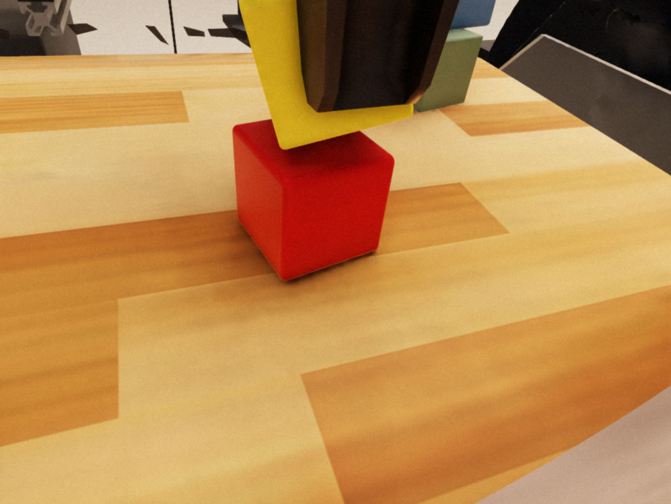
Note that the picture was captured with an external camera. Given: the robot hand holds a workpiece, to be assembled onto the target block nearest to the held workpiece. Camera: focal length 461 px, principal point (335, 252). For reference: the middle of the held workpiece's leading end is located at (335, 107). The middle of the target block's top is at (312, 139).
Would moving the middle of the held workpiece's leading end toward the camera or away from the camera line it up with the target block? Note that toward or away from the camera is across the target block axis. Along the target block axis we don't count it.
toward
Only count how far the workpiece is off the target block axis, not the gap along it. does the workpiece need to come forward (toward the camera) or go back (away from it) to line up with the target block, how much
forward, 3.8 mm
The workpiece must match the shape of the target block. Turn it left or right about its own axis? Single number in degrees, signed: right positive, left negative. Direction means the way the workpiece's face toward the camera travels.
21
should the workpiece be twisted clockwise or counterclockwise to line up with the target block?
counterclockwise
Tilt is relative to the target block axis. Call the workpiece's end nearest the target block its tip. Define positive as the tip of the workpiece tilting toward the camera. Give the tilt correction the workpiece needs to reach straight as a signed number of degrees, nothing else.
3
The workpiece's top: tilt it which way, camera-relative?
Away from the camera.
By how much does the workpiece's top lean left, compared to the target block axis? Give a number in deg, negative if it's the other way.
15
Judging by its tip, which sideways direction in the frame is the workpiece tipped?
Right
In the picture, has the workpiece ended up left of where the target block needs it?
No
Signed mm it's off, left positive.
-4.8 mm
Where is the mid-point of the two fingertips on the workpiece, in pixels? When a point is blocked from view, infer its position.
(326, 74)
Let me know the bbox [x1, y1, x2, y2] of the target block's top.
[229, 106, 398, 183]
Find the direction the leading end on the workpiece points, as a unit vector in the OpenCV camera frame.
[0.17, 0.73, 0.67]
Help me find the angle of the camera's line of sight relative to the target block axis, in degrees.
63 degrees
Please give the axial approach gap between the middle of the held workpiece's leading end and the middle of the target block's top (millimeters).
6.7 mm
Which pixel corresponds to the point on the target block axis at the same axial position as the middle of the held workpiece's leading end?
(313, 112)
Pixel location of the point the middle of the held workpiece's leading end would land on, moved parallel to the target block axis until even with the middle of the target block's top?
(332, 134)
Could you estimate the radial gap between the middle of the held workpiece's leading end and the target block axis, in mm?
6.1 mm
